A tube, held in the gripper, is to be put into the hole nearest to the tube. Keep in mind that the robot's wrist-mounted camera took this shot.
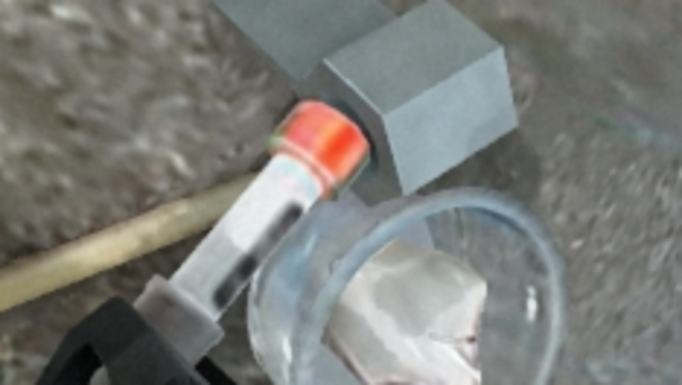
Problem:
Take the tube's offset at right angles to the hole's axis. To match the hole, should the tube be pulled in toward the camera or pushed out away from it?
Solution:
Pushed out
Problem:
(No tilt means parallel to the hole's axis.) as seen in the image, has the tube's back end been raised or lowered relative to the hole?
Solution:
it's been lowered.
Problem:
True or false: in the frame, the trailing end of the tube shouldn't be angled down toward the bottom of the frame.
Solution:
True
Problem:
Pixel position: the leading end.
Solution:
(336, 128)
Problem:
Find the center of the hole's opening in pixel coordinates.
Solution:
(346, 137)
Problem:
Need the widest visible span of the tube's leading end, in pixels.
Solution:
91 px
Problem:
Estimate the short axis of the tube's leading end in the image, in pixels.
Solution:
32 px
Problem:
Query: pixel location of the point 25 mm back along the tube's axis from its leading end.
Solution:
(265, 212)
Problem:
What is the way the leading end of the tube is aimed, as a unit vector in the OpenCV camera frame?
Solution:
[0.64, -0.73, 0.23]
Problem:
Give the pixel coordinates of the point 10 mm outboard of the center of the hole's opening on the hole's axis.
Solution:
(311, 158)
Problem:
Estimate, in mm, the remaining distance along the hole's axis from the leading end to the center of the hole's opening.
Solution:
4.1 mm
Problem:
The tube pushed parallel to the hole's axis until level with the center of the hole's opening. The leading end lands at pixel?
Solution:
(351, 119)
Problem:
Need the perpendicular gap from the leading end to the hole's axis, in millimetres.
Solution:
7.7 mm
